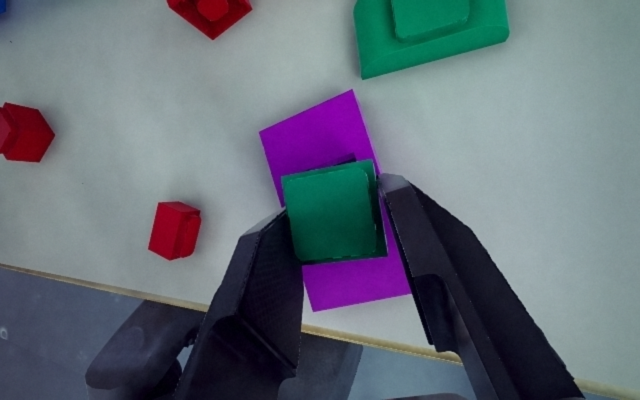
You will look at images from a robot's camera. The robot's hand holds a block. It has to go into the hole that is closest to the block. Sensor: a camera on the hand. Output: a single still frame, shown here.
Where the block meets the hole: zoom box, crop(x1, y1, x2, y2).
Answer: crop(230, 90, 460, 320)
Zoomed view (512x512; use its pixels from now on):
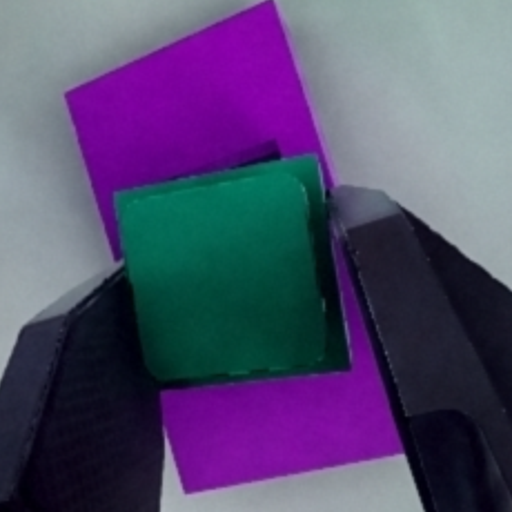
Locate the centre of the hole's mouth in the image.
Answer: (225, 239)
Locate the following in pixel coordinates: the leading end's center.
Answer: (246, 270)
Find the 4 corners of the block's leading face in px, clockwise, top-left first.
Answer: (151, 200), (320, 168), (350, 347), (177, 366)
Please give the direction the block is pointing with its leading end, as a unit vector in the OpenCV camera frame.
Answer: [0.24, -0.01, 0.97]
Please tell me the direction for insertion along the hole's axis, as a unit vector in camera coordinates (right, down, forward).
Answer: [0.31, -0.04, 0.95]
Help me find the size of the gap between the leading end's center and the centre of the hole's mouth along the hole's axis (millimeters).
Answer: 14 mm
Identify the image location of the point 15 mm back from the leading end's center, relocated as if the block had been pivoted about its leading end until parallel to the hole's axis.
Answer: (223, 278)
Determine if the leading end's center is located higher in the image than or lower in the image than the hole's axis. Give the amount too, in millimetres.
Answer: lower, 5 mm
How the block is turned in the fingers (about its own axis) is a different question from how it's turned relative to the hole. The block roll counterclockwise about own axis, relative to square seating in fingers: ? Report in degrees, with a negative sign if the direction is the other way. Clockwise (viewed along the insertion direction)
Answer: -8
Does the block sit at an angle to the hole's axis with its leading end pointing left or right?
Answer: left
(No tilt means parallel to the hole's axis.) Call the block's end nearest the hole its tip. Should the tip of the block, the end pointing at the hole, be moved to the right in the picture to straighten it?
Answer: Yes
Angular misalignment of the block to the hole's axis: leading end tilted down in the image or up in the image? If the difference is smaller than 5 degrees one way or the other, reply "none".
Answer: none
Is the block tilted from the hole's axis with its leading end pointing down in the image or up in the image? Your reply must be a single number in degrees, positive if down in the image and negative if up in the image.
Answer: 1
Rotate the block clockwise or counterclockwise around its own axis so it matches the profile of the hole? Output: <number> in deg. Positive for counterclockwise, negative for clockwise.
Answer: 8
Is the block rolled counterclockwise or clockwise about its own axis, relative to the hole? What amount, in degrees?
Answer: clockwise, 8 degrees
